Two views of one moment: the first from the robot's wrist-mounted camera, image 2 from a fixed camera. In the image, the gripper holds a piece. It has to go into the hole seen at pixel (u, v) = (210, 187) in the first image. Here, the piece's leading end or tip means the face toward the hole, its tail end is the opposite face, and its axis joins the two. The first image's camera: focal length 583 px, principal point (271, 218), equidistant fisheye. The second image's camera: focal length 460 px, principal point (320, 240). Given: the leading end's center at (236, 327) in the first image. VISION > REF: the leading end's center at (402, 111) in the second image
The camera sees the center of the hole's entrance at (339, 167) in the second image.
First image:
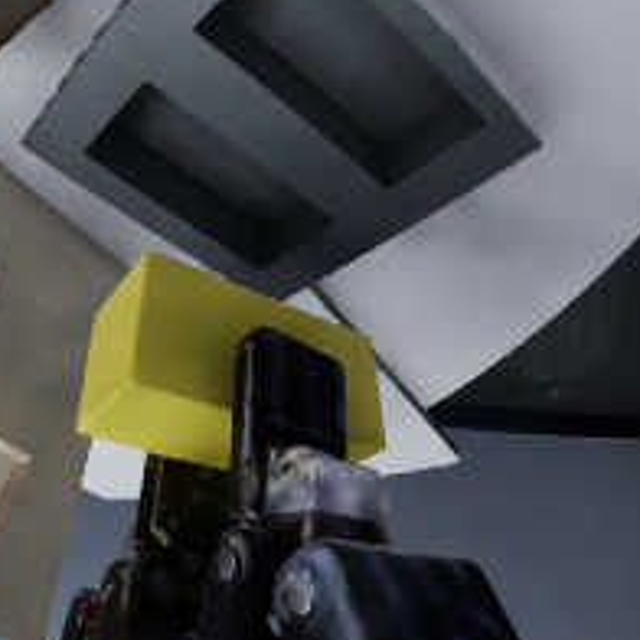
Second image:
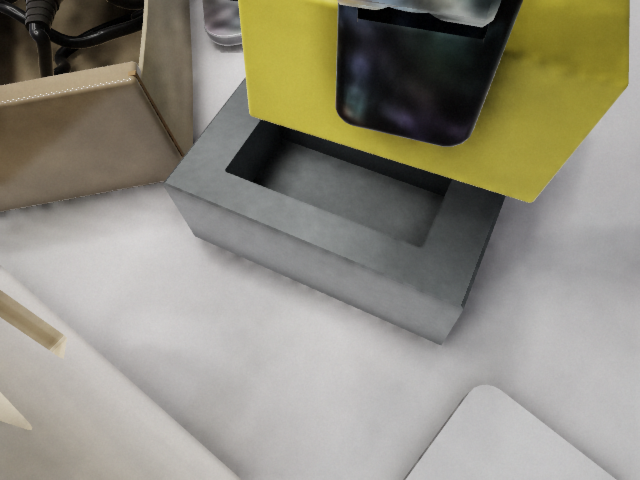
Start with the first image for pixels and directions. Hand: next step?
Tilt the piece's tail end 7° to the left, pivoting on its leading end. Twist it 7° clockwise, as seen from its tail end. Shift the piece 1.28 cm to the left and 1.10 cm toward the viewer. Then push it straight in.
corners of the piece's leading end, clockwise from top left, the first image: (148, 246), (372, 335), (300, 383), (95, 314)
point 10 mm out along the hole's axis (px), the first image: (202, 216)
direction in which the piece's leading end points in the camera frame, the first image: [-0.02, -0.72, 0.69]
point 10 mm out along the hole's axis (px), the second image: (339, 143)
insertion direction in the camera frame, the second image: [0.06, 0.47, 0.88]
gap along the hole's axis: 3.12 cm
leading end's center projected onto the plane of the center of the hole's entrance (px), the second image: (391, 194)
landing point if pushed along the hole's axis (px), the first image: (253, 227)
